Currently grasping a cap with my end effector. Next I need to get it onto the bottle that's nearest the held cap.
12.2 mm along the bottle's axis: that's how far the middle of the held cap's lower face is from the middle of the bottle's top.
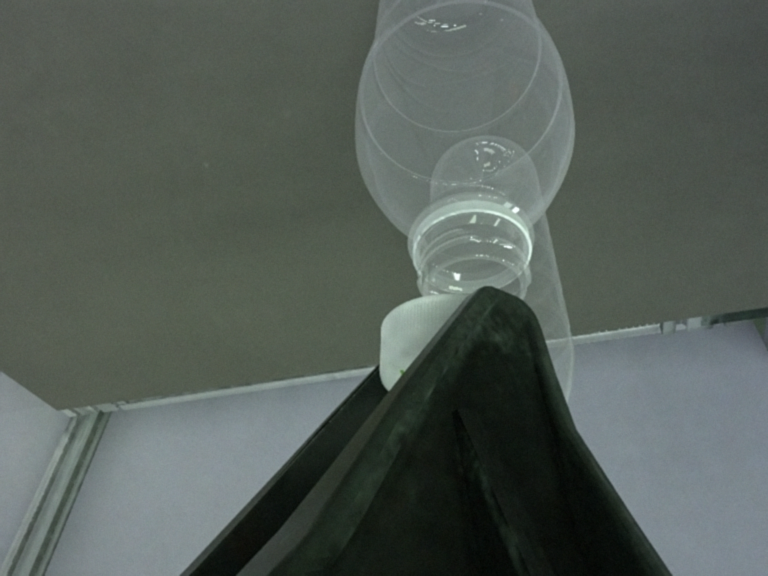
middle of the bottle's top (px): (474, 291)
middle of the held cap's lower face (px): (448, 332)
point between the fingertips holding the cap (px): (411, 330)
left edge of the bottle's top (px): (421, 294)
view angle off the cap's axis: 58°
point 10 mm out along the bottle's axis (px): (476, 324)
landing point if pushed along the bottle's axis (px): (447, 291)
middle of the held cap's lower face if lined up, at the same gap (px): (477, 332)
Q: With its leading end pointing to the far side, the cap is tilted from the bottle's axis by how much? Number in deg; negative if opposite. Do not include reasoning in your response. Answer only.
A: -6
